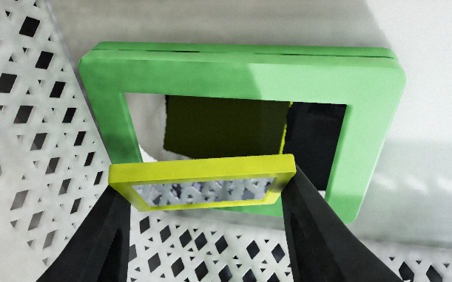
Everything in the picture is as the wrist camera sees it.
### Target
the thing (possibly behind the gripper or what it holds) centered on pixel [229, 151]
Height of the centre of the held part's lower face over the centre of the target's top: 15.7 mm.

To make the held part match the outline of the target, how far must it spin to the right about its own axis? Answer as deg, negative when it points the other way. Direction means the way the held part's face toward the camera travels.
-5
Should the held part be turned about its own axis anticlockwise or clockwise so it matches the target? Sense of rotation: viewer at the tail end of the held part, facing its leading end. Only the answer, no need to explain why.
anticlockwise
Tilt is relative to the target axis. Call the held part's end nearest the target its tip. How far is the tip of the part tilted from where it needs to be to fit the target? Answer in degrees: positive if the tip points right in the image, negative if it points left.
-17°
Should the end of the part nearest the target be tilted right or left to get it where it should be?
right
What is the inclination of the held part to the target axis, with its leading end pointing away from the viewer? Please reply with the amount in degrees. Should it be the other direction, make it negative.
-24
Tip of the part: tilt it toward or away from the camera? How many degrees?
Away, 24°
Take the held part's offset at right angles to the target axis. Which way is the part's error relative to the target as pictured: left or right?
Left
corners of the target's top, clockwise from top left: (71, 56), (414, 67), (355, 227), (124, 200)
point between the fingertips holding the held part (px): (204, 181)
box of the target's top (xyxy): [71, 56, 414, 227]
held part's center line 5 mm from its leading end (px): (204, 192)
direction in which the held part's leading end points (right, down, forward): [-0.06, -0.92, 0.39]
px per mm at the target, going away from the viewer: 1.9
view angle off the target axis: 42°
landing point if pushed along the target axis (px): (212, 149)
